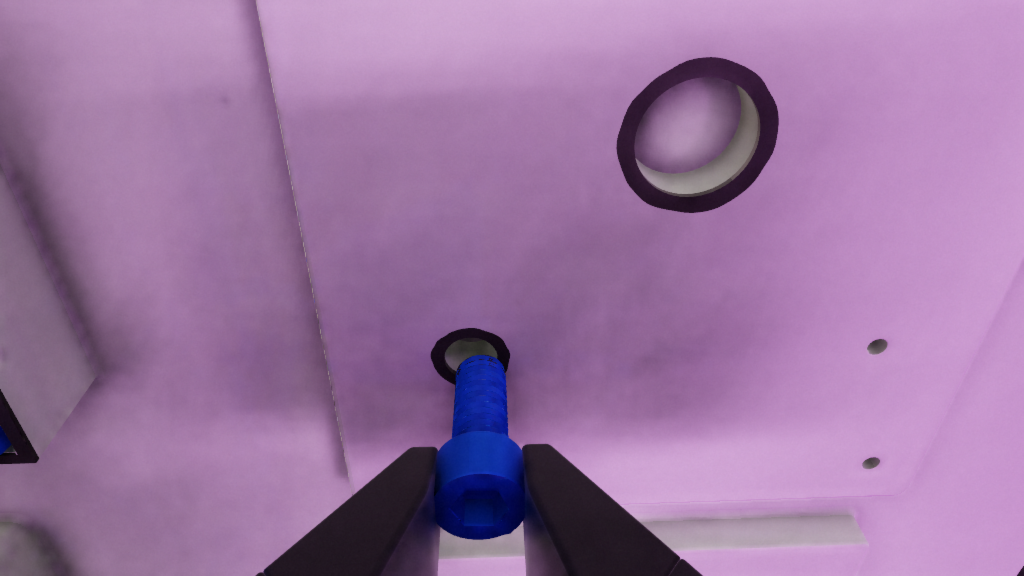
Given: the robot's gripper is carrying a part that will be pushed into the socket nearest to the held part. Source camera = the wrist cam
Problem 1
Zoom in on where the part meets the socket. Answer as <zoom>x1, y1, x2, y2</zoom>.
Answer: <zoom>360, 290, 610, 540</zoom>
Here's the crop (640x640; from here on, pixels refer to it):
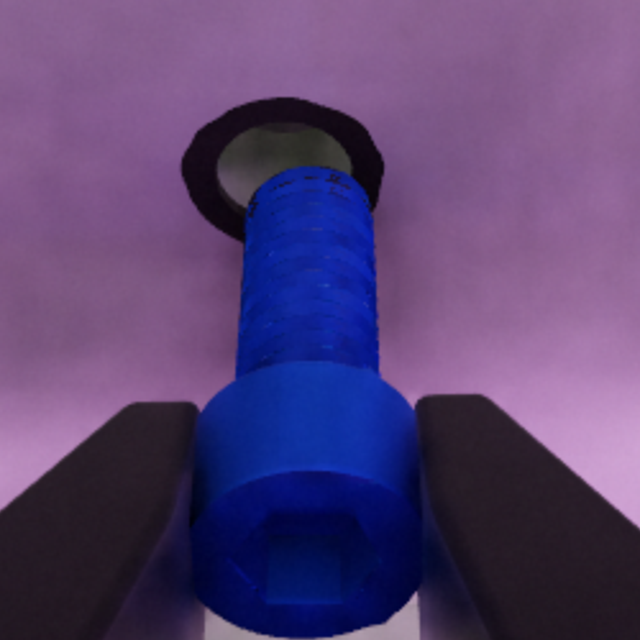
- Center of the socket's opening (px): x=284, y=175
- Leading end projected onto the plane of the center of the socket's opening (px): x=309, y=205

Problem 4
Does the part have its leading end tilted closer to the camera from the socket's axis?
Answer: No

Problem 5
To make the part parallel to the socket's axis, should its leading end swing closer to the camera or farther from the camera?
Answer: Closer

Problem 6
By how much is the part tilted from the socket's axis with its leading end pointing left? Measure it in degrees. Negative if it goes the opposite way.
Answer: +0.7

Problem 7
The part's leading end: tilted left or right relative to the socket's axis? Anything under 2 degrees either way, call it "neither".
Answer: neither
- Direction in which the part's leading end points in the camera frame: [-0.06, -0.52, 0.85]
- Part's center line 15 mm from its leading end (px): x=313, y=379

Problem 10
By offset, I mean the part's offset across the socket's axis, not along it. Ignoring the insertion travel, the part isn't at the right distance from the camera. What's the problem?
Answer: It's too far from the camera.
